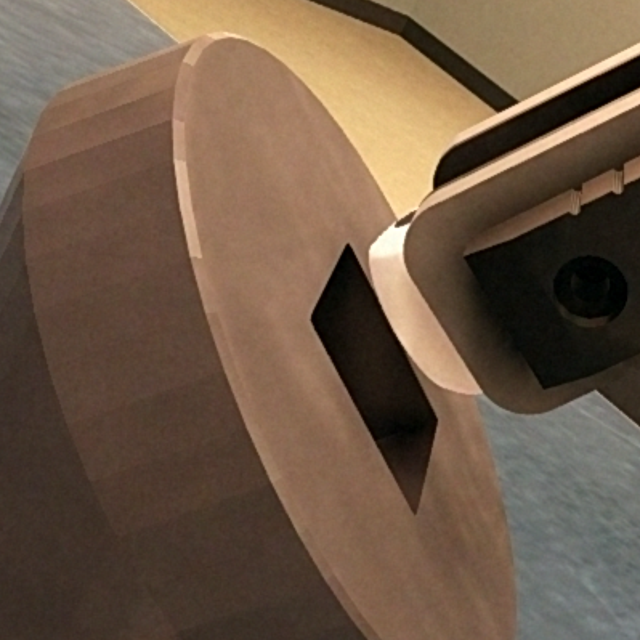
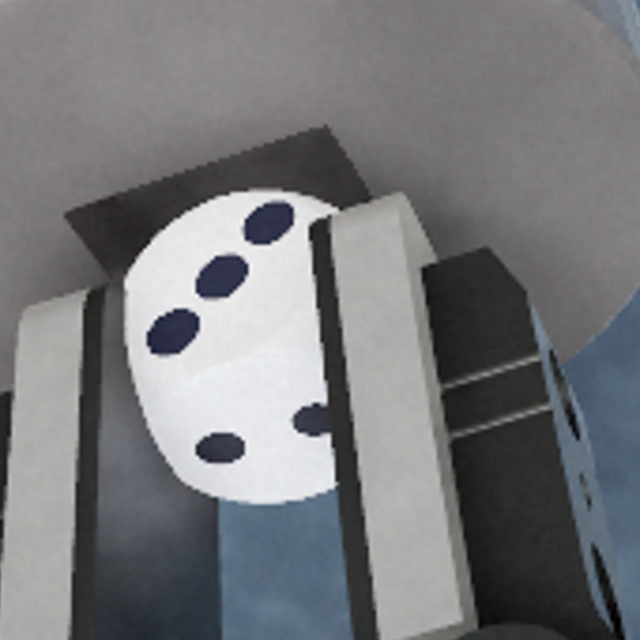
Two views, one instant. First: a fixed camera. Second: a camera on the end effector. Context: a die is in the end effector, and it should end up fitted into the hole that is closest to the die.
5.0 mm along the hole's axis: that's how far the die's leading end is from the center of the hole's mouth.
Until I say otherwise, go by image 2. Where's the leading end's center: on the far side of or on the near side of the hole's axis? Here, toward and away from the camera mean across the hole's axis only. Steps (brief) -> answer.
Image 2: leading end at (261,263), hole at (246,247)
Image 1: leading end at (413,316), hole at (380,375)
Let g be the gap along the axis, d the offset away from image 2's camera, and s the offset to the right in image 2
s ≈ 1.0 mm
In image 2 it looks 1.3 mm out along the axis: 0.8 g + 0.6 d = 1.3
In image 1 it looks -4.4 mm across the axis (down is positive): 1.0 d - 0.03 s = -4.4
Solving: g = 4.9 mm, d = -4.4 mm
=> Near side
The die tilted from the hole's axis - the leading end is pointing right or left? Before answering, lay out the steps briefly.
Leading end at (261,263)
10 mm back along its center line: (265,363)
If it were straight, that would be at (273,372)
The difference has a component of 7.3 px left
At about 13.53 px/mm, that's 7.3 / 13.53 = 0.5 mm
Its rear end leans asin(0.5 / 10) = 3° that way, so its leading end points right
=> Right
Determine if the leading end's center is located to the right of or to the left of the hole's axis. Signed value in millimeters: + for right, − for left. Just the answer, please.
1.0
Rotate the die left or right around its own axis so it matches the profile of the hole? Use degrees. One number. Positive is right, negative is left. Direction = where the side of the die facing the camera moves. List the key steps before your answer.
Across its leading end, its midline runs from (164,293) to (359,232)
Matched to the hole, that would run from (164,293) to (360,232)
So it's rolled about 0°
=> 0
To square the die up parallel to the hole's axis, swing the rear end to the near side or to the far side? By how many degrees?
Far side, 6°
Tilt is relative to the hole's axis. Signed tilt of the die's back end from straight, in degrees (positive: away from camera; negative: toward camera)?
-6°
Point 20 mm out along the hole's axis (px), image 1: (565,310)
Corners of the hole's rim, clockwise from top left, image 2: (59,212), (327,123), (422,279), (173,358)
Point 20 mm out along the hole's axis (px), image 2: (270,464)
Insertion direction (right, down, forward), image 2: [-0.11, -0.69, 0.72]
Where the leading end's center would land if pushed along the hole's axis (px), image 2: (255,211)
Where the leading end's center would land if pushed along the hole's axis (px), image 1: (367,333)
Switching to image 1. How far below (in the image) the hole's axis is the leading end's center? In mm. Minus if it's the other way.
-4.4
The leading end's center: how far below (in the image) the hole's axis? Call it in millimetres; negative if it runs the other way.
-4.4
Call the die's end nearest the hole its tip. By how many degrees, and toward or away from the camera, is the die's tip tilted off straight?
3 degrees, away from the camera.
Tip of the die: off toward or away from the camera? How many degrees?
Away, 3°
